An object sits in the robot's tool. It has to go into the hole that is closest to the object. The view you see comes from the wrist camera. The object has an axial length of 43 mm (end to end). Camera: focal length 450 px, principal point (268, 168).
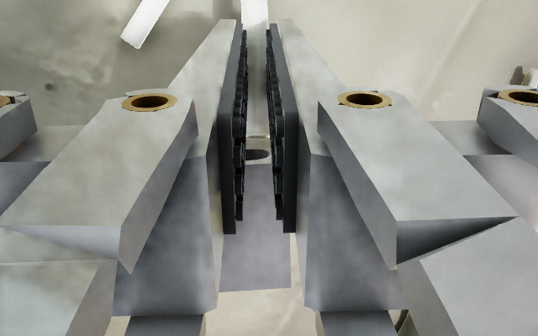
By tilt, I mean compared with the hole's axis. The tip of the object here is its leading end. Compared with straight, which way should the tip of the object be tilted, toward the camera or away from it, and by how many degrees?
Away from the camera, 21.2°
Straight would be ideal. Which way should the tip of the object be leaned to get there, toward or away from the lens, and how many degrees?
Away from the lens, 21.2°
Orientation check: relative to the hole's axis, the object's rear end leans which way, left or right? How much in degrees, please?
right, 1.1 deg
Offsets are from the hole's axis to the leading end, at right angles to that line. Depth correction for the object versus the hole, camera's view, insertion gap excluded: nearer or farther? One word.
nearer
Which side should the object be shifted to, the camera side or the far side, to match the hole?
The camera side, 7.2 mm.
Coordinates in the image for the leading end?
(258, 137)
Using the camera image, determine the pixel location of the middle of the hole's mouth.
(245, 154)
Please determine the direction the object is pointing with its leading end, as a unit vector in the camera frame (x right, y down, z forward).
[0.03, 1.00, -0.07]
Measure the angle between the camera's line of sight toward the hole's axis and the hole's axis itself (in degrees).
74.5 deg
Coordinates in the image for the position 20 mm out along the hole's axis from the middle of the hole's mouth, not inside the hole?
(241, 82)
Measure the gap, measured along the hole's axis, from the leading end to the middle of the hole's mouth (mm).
3.2 mm
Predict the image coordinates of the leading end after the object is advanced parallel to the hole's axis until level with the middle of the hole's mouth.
(258, 147)
